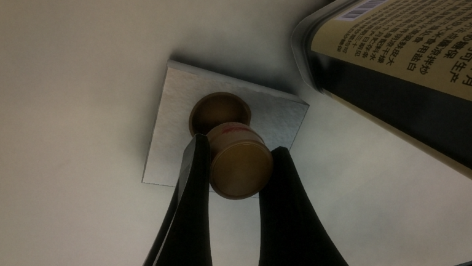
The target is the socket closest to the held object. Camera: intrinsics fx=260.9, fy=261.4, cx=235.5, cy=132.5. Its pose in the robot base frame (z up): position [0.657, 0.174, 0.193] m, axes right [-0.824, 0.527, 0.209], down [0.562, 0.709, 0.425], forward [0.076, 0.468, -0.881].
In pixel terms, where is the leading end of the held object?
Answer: (229, 150)
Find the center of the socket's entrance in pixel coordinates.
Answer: (220, 122)
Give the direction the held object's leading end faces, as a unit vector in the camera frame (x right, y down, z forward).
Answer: [-0.29, -0.37, 0.88]
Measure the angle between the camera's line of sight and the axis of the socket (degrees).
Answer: 25°
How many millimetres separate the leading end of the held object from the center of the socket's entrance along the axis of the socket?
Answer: 26.7 mm
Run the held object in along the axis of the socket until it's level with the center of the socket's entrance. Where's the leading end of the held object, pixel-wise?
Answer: (221, 129)
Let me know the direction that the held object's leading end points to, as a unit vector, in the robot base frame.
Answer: [0.10, 0.00, -1.00]
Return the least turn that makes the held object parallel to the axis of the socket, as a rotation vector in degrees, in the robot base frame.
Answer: [0, 6, 0]
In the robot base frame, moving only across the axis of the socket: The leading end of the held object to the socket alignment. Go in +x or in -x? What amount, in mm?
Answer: -x, 2.5 mm
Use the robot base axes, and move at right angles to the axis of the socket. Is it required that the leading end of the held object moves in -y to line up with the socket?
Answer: yes
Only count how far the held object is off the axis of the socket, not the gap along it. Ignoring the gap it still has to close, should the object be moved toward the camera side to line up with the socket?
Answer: Yes
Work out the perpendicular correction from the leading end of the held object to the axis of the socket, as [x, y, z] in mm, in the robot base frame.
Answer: [-2.5, -4.8, 0.0]
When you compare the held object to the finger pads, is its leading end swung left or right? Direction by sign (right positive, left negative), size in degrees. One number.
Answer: 0
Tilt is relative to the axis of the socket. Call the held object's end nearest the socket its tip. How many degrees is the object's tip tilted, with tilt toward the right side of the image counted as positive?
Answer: -5°
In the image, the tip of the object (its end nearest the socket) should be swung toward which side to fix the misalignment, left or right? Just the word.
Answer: right
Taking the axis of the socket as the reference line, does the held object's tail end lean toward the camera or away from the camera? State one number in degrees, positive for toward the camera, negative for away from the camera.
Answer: +1
